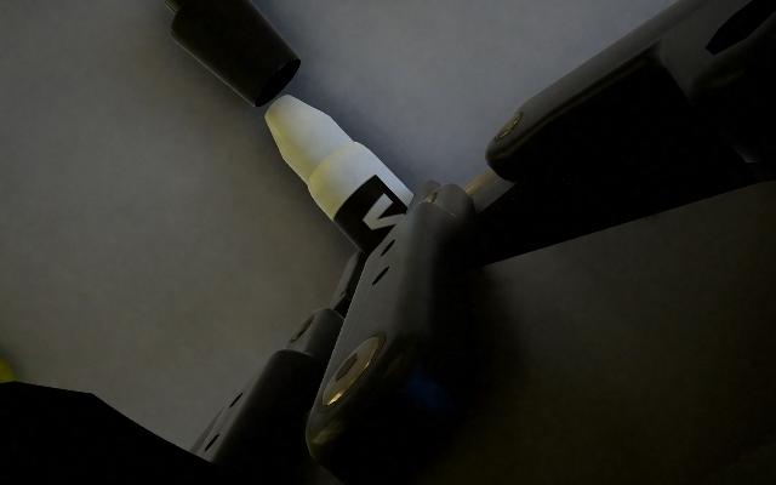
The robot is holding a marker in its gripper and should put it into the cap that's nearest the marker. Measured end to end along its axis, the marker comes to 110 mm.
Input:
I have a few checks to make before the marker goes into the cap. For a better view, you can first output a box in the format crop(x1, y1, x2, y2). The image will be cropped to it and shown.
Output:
crop(190, 0, 450, 260)
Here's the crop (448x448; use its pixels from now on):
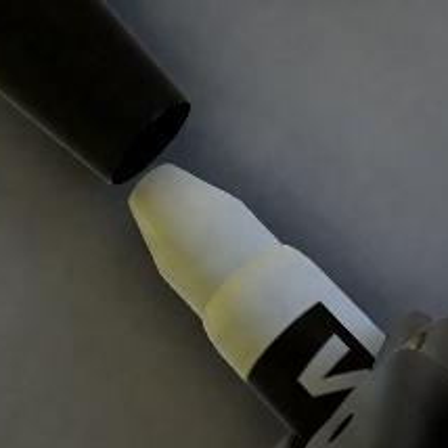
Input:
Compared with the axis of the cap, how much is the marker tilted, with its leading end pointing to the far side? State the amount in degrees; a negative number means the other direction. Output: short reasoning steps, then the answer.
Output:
If it were straight, the marker would be seen about 77° from end-on
It's seen about 68° from end-on
Its back end leans 77 - 68 = 9° to the near side, so its leading end points to the far side
Answer: 9
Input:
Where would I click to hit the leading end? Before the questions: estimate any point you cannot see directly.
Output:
[151, 186]
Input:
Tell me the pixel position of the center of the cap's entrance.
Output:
[149, 142]
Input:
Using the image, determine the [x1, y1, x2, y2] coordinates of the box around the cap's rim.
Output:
[110, 99, 188, 183]
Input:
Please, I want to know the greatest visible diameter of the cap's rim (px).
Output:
111 px
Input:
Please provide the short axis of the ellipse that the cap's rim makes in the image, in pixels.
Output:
29 px
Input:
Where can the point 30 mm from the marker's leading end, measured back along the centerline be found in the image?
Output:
[302, 346]
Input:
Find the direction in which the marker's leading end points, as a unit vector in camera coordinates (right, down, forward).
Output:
[-0.68, -0.73, 0.12]
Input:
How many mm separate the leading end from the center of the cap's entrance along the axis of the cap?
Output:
3.8 mm
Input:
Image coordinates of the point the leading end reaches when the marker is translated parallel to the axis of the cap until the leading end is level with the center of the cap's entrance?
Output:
[131, 166]
